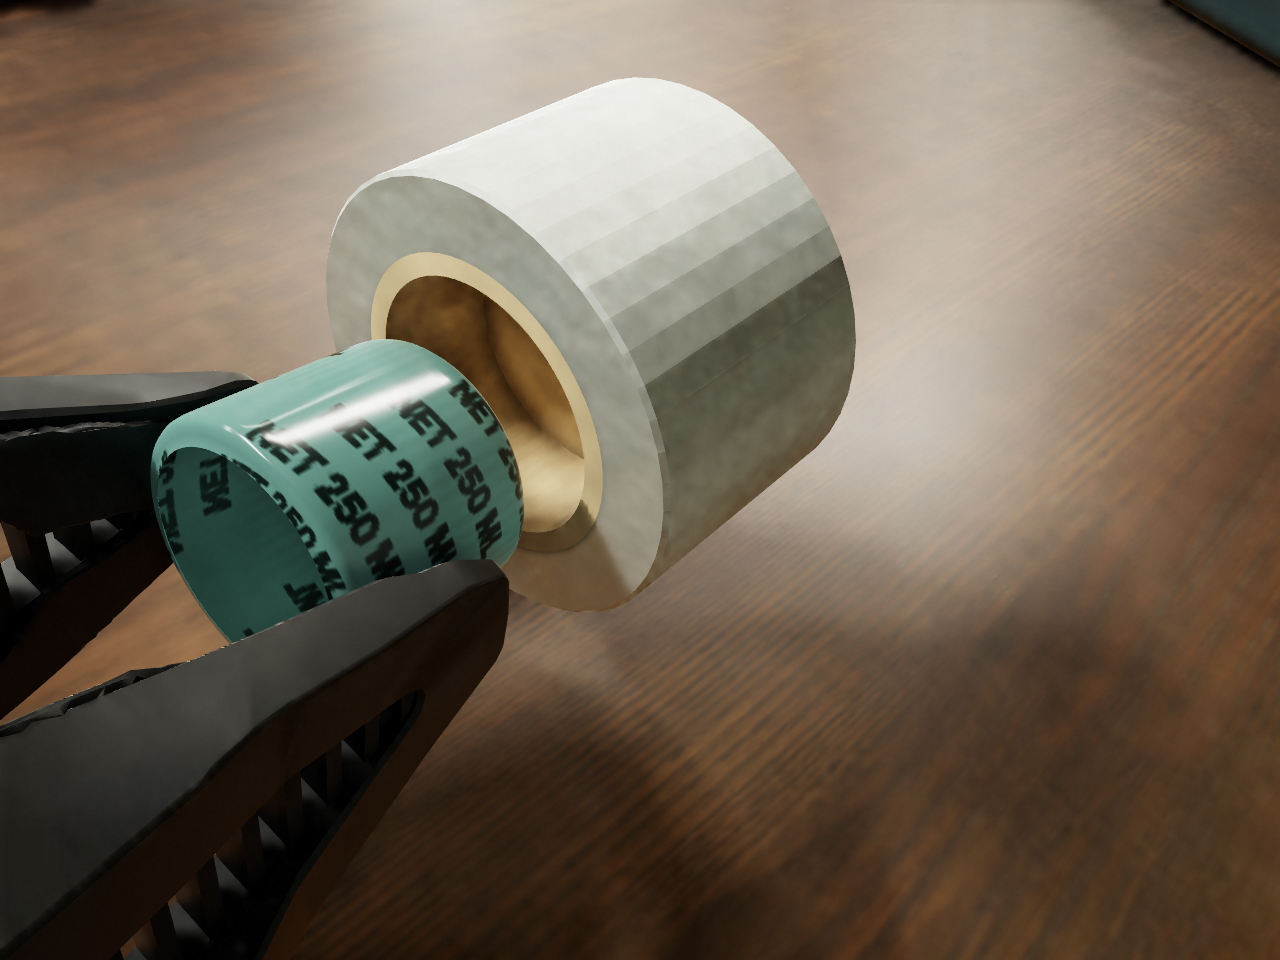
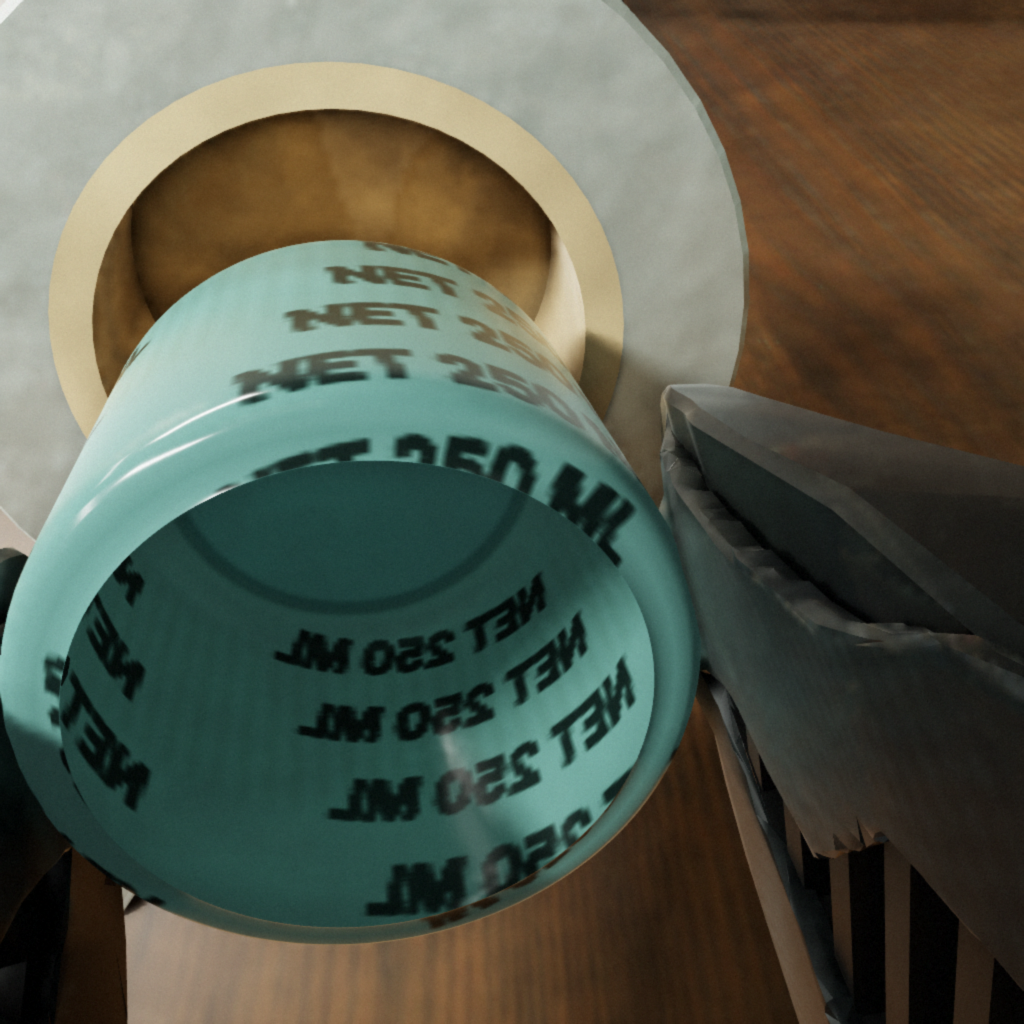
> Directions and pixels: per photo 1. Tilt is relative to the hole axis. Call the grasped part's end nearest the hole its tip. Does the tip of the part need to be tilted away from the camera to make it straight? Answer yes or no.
no

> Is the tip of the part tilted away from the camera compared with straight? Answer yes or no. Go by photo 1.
yes

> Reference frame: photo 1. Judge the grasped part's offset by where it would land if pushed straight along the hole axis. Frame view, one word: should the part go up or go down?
up

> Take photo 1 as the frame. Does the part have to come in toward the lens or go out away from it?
in

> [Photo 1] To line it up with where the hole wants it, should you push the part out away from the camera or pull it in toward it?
Pull in
